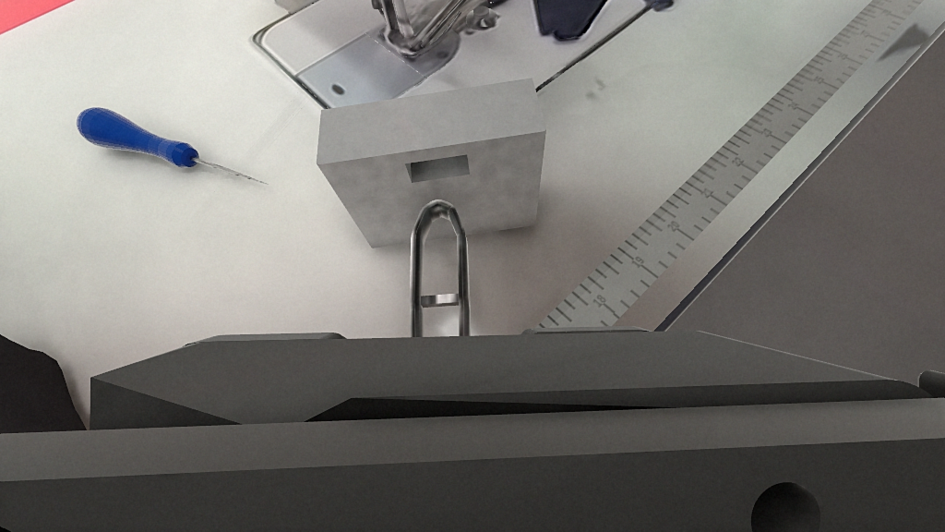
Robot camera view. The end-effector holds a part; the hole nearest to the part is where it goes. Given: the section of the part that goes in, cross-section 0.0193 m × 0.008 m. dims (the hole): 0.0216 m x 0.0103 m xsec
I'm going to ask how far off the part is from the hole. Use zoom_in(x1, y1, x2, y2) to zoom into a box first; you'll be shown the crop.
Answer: zoom_in(310, 80, 600, 370)
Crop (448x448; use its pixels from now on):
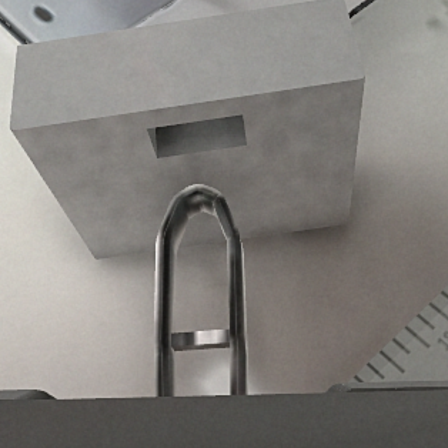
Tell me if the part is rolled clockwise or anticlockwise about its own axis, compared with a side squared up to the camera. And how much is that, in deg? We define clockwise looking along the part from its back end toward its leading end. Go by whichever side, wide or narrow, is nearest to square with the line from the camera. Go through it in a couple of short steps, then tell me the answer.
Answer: Across its leading end, its midline runs from (185, 193) to (216, 191)
Square to the camera, that would run from (185, 192) to (216, 193)
So it's rolled about 10° anticlockwise
Answer: Anticlockwise, 10°
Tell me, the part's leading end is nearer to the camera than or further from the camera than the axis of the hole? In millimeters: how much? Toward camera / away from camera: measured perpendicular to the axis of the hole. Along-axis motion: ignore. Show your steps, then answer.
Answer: Leading end at (200, 192), hole at (198, 137)
Gap along the axis ≈ 6.7 mm
Pushed straight in, it lands at (198, 170)
Its miss has a component of 33.3 px further from the camera
Scale that way ≈ 2.75 px/mm
Offset = 33.3 / 2.75 = 12.1 mm
Answer: Further, 12.1 mm
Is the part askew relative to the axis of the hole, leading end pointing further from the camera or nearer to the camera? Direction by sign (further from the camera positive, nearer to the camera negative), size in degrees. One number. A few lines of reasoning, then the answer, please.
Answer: Leading end at (200, 192)
30 mm back along its center line: (199, 308)
If it were straight, that would be at (211, 303)
The difference has a component of 5.1 px further from the camera
At about 1.94 px/mm, that's 5.1 / 1.94 = 2.6 mm
Its back end leans asin(2.6 / 30) = 5° that way, so its leading end points nearer to the camera
Answer: -5
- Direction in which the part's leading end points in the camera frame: [-0.02, -0.93, 0.38]
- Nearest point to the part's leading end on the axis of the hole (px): (200, 160)
